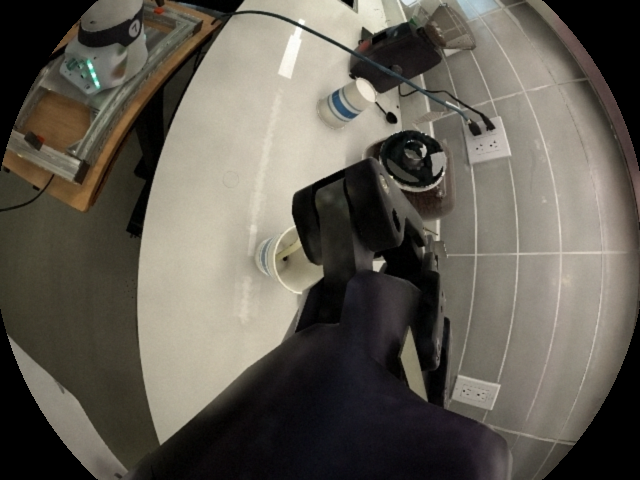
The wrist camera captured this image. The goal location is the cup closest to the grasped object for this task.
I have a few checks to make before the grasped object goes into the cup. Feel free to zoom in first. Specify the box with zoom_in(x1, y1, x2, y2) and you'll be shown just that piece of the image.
zoom_in(230, 200, 350, 320)
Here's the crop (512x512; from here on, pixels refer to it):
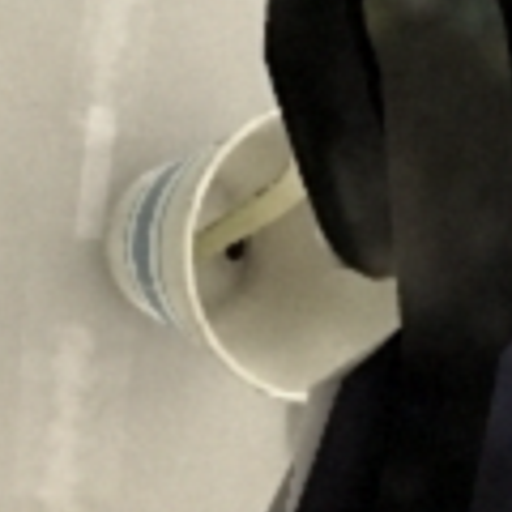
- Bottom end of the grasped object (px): (324, 249)
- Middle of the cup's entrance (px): (324, 252)
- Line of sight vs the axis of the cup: 31°
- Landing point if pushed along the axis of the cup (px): (321, 249)
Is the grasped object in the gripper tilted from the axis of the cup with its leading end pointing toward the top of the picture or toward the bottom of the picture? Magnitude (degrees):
Hard to tell from this view: somewhere between 17° up and 26° down. A closer look or another angle would help.
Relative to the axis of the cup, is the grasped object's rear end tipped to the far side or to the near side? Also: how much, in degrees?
Unclear from this view: probably between 11° to the near side and 32° to the far side. A closer look or another angle would help.
